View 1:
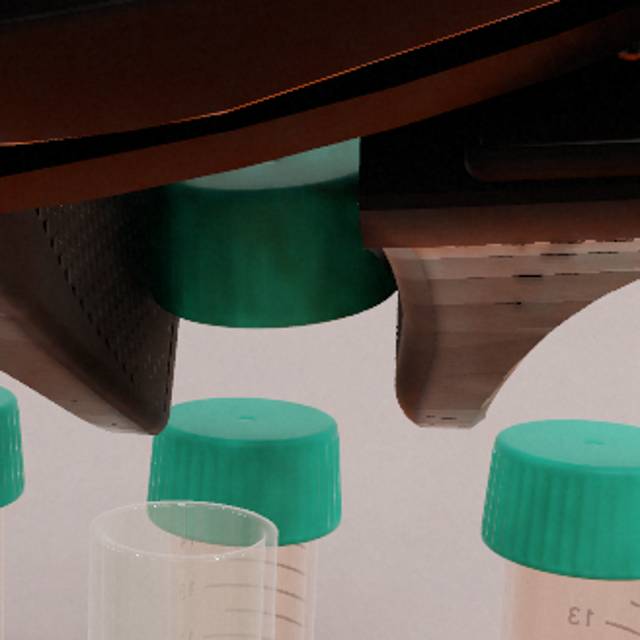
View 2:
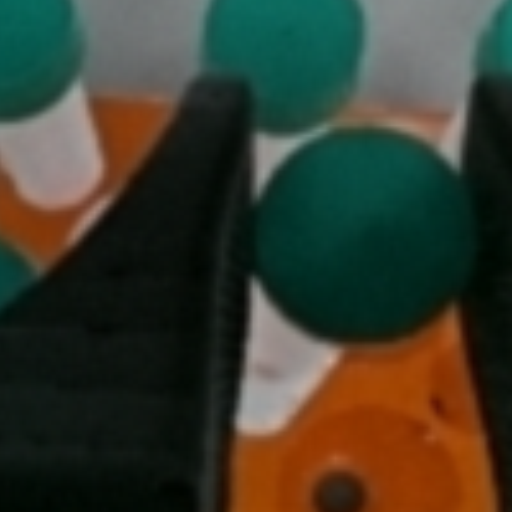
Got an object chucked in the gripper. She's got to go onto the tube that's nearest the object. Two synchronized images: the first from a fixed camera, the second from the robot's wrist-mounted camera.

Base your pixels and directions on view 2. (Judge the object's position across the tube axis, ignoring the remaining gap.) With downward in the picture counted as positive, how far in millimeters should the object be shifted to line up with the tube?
+4.0 mm
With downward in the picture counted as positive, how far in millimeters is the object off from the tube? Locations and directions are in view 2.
-4.0 mm
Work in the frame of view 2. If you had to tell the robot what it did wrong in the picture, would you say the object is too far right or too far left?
I'd say it's too far right.
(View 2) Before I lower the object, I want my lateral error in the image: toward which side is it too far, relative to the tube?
The right.
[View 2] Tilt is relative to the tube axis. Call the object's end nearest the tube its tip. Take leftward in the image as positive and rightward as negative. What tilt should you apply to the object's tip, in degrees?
4°
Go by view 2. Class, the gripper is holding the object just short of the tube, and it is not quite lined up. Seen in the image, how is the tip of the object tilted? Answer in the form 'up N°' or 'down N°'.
up 10°
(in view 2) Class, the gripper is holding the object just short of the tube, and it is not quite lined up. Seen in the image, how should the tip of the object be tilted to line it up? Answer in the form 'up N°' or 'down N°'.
down 10°
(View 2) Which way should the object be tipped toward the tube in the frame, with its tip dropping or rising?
dropping
